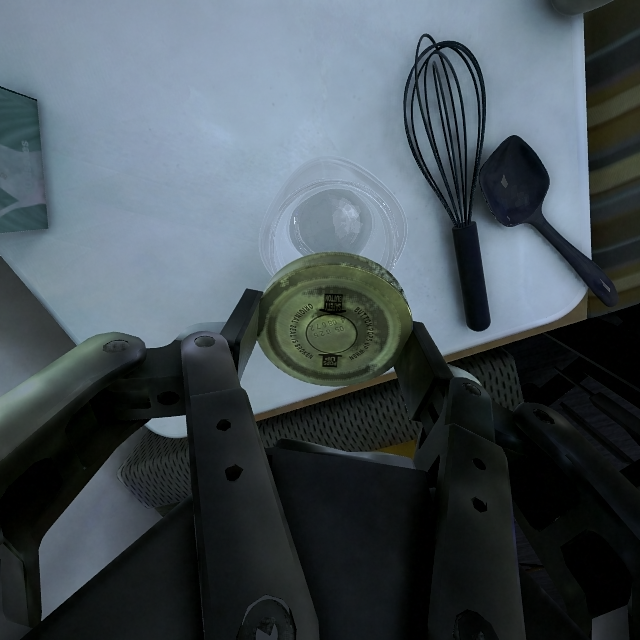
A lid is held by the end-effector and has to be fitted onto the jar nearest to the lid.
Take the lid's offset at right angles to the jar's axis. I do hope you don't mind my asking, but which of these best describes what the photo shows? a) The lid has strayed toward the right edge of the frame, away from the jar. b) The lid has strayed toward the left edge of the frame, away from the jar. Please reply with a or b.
b
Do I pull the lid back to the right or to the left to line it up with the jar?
right
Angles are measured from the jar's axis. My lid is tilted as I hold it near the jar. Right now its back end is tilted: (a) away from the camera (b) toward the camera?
a
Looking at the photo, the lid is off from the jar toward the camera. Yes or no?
No
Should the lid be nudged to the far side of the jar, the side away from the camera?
No
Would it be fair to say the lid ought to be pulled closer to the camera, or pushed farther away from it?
pulled
